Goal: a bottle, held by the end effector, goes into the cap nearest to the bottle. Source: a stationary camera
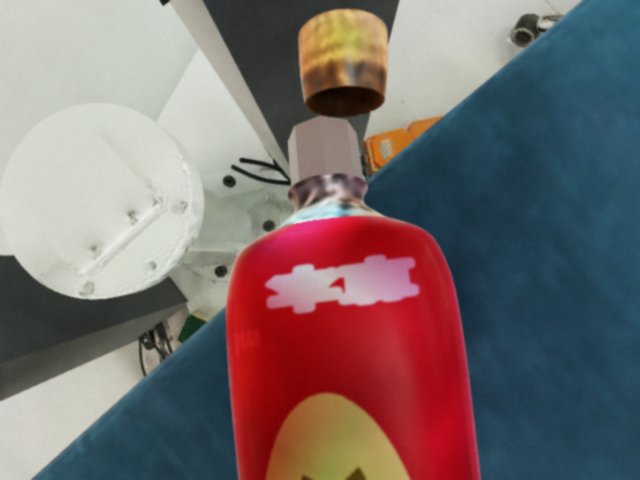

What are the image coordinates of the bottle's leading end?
(322, 137)
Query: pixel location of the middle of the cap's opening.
(344, 102)
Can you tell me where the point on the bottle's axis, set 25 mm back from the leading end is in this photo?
(328, 200)
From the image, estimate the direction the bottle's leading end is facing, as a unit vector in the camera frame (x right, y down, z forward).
[-0.09, -0.94, 0.33]
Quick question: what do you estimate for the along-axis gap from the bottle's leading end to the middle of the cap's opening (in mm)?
10.1
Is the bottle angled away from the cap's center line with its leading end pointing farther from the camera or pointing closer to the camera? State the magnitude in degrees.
17° farther
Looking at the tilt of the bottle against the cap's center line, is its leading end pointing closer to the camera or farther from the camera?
Farther
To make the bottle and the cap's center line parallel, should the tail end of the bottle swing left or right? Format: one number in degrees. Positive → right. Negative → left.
-4
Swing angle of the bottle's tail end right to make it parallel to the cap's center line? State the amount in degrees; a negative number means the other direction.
-4
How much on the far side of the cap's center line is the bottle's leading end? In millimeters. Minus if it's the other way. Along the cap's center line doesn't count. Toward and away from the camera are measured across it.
5.4
